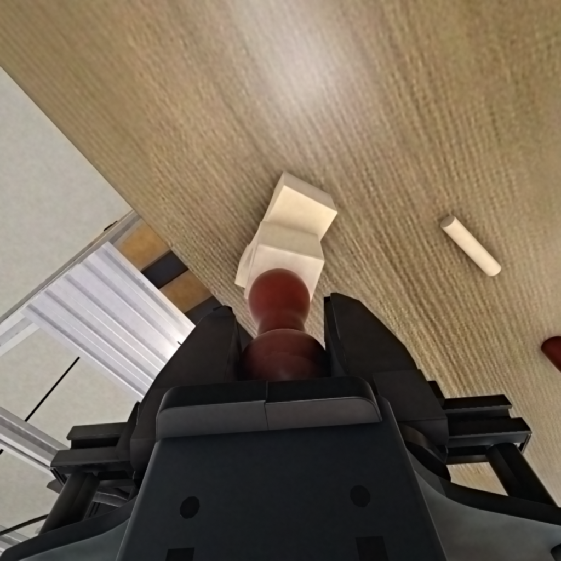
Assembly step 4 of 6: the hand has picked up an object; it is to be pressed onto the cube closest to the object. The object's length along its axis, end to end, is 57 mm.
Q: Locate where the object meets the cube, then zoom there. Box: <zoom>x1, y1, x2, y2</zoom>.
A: <zoom>160, 190, 390, 420</zoom>
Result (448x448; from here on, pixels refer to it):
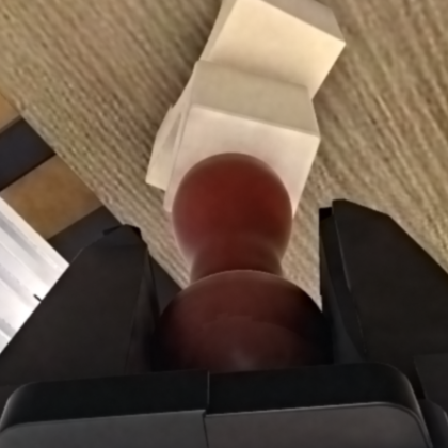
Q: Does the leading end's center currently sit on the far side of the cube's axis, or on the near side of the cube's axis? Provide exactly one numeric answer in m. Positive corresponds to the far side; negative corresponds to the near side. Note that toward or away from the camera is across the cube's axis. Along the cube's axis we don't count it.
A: +0.0010
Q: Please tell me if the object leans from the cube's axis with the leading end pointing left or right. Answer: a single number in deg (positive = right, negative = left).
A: -3
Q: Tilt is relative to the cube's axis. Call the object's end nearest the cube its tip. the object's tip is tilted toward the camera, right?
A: no
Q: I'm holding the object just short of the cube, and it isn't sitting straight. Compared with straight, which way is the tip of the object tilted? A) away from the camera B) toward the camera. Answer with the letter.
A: A
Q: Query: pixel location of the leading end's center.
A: (230, 200)
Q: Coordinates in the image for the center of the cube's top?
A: (240, 176)
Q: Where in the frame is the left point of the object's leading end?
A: (175, 201)
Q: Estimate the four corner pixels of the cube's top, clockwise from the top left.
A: (189, 103), (326, 138), (286, 241), (161, 213)
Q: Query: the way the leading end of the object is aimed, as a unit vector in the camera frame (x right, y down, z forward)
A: [-0.04, -0.46, 0.88]
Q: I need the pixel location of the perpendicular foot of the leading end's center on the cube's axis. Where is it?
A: (240, 196)
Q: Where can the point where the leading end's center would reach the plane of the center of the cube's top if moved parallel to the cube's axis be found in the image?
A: (231, 180)
